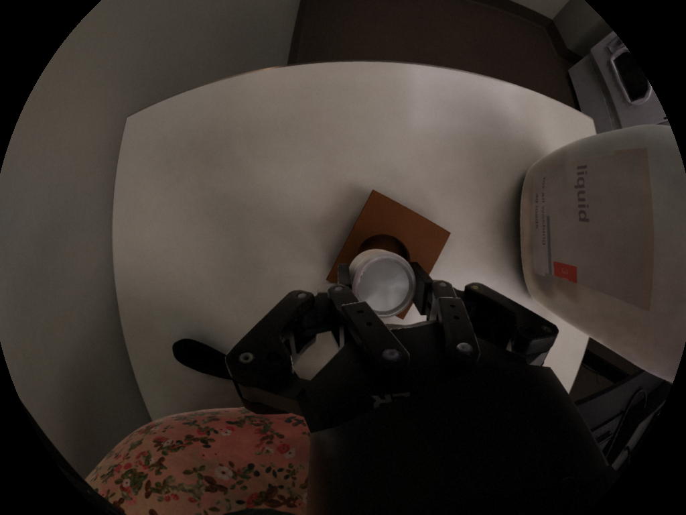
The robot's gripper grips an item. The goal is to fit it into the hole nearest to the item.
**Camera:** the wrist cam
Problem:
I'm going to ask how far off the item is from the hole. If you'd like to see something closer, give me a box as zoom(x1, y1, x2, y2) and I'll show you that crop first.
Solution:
zoom(310, 200, 440, 330)
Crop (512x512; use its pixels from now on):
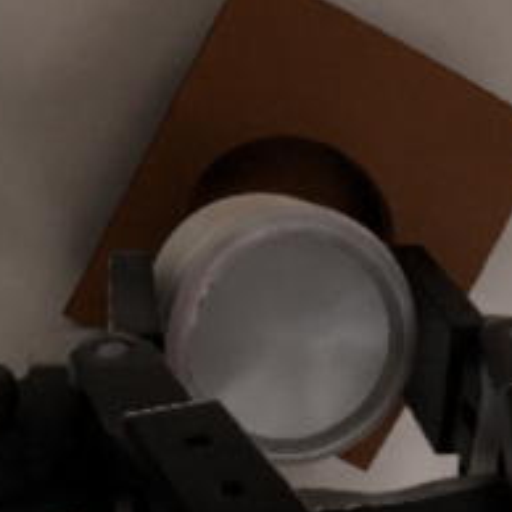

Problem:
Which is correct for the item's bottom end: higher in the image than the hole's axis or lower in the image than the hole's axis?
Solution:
Lower

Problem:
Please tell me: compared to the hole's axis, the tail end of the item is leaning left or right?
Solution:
Right

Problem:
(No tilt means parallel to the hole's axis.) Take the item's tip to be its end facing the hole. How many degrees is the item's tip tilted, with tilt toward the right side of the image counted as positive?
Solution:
-6°

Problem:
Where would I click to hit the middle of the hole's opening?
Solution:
x=285, y=246

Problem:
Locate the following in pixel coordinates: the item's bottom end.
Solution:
x=261, y=313

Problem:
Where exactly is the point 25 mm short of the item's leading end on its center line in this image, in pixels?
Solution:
x=284, y=344

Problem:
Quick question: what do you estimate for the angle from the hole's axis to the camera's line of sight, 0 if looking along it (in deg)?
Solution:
8°

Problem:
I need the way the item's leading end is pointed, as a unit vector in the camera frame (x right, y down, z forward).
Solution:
[-0.02, -0.11, 0.99]

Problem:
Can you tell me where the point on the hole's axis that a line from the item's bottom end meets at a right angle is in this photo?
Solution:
x=295, y=262

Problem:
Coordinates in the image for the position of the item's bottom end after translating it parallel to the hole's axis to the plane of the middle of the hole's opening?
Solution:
x=255, y=292
